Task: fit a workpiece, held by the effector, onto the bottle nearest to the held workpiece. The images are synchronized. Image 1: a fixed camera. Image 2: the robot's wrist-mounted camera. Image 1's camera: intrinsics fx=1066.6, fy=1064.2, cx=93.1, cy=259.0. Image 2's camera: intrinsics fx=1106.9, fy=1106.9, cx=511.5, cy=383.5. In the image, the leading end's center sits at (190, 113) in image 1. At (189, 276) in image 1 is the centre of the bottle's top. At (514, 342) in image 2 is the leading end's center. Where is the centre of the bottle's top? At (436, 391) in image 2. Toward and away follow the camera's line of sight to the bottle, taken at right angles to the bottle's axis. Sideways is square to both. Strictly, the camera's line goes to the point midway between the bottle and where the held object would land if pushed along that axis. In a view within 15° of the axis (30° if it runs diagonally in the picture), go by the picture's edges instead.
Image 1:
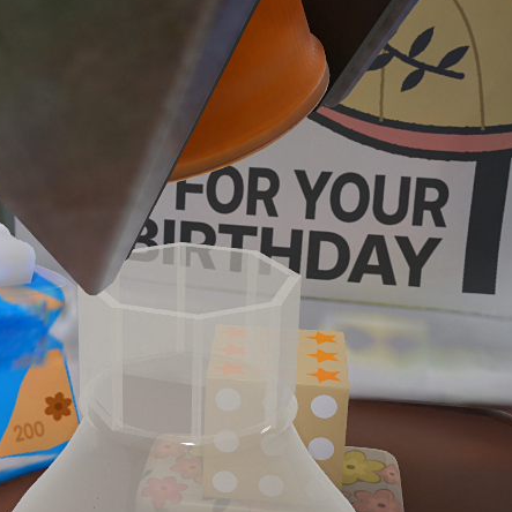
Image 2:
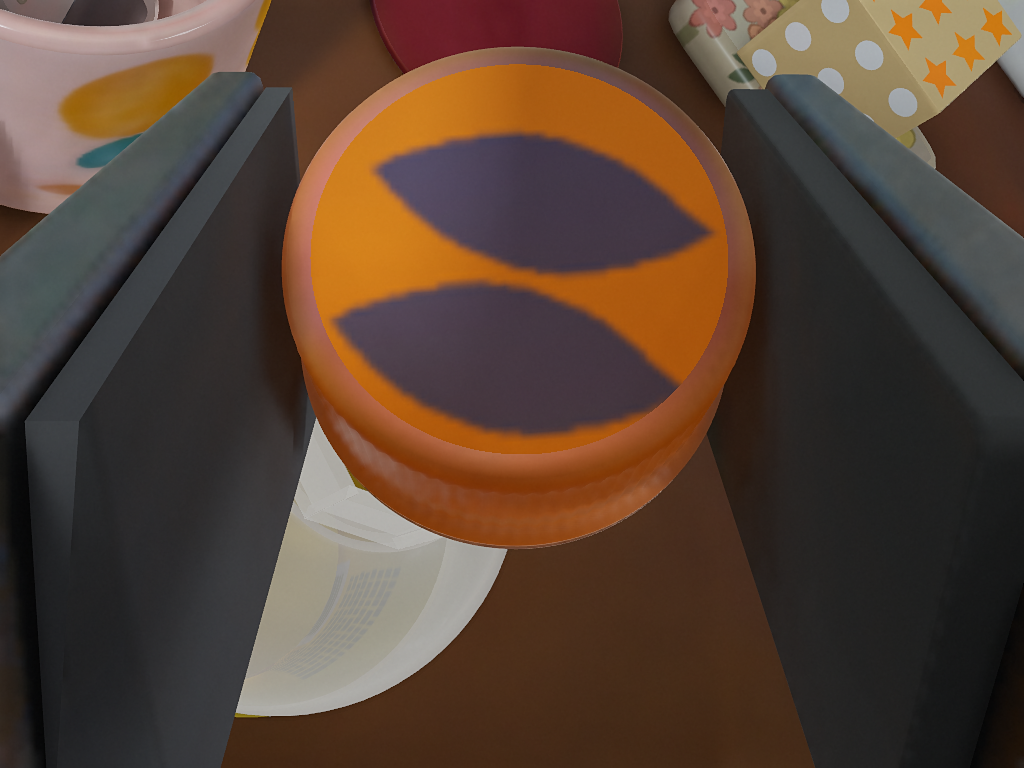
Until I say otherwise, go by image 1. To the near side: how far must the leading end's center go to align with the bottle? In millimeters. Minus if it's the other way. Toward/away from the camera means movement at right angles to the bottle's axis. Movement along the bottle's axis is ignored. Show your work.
Image 1: leading end at (190, 113), bottle at (189, 276)
Image 2: leading end at (514, 342), bottle at (436, 391)
Let g be the gap along the axis, d the offset away from image 1's camera, and s the offset to the right in image 1
s ≈ -0.4 mm
In image 1 it looks 19.7 mm out along the axis: 0.94 g + 0.35 d = 19.7
In image 2 it looks 7.5 mm out along the axis: 0.4 g + 0.89 d + 0.21 s = 7.5
Solving: g = 21.4 mm, d = -1.1 mm
Answer: -1.1

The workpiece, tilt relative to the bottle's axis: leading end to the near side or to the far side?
Far side

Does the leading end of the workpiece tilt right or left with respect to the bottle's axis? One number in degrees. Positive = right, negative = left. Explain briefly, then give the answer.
Leading end at (190, 113)
10 mm back along its center line: (165, 38)
If it were straight, that would be at (192, 29)
The difference has a component of 26.6 px left
At about 8.59 px/mm, that's 26.6 / 8.59 = 3.1 mm
Its back end leans asin(3.1 / 10) = 18° that way, so its leading end points right
Answer: 18

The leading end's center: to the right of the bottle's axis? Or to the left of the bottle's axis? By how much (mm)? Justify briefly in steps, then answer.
Leading end at (190, 113), bottle at (189, 276)
Gap along the axis ≈ 21.3 mm
Pushed straight on, it lands at (186, 278)
Its miss has a component of 3.5 px left
Scale that way ≈ 7.86 px/mm
Offset = 3.5 / 7.86 = 0.4 mm
Answer: 0.4 mm left
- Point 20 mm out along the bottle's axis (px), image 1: (193, 122)
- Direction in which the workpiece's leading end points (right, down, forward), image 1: [0.34, 0.80, 0.50]
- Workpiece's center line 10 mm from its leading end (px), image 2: (516, 301)
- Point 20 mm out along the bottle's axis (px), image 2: (518, 342)
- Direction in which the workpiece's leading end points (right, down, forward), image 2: [-0.02, 0.26, 0.96]
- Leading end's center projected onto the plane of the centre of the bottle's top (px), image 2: (427, 394)

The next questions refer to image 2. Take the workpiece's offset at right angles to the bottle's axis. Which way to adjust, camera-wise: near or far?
Far.

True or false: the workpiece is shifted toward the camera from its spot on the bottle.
True
